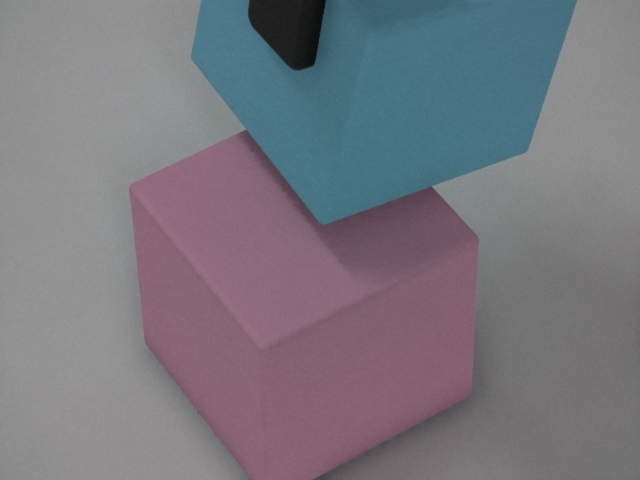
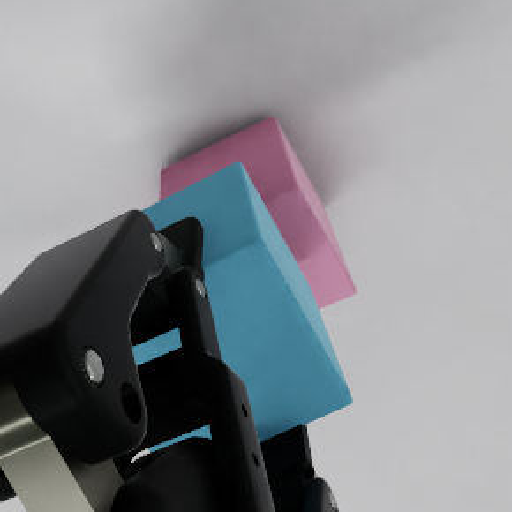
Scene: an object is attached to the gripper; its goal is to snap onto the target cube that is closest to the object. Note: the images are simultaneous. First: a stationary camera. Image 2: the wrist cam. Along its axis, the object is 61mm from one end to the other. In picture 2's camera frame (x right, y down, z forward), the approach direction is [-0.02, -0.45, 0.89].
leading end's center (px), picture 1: (358, 106)
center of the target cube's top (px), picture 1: (302, 209)
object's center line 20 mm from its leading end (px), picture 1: (373, 45)
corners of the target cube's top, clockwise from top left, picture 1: (125, 183), (339, 81), (482, 236), (260, 349)
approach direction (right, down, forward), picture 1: [0.01, 0.66, 0.75]
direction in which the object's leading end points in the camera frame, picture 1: [-0.17, 0.67, 0.72]
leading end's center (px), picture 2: (204, 261)
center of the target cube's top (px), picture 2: (260, 273)
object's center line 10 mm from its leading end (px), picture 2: (206, 275)
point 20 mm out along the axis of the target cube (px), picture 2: (267, 310)
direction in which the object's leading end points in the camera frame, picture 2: [-0.01, -0.28, 0.96]
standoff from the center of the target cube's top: 10.3 mm
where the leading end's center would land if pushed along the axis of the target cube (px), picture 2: (203, 244)
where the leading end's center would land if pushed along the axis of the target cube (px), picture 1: (358, 135)

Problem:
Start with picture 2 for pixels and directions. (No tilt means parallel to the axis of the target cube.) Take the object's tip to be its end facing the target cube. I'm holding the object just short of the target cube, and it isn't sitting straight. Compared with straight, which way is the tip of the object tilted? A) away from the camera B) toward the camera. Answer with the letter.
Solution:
A

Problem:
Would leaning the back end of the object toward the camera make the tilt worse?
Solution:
Yes

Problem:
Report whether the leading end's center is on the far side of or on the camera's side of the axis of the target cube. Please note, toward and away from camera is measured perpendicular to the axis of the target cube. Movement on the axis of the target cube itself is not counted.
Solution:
camera's side

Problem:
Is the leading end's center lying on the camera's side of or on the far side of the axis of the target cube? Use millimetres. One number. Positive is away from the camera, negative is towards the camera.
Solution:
-18.2

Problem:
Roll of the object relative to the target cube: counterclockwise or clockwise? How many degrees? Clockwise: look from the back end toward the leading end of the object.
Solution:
0.4 degrees clockwise

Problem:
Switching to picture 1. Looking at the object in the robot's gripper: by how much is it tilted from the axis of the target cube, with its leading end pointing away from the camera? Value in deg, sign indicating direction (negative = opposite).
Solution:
-1.4

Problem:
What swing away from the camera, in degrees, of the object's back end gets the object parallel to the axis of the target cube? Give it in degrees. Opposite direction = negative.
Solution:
-1.4
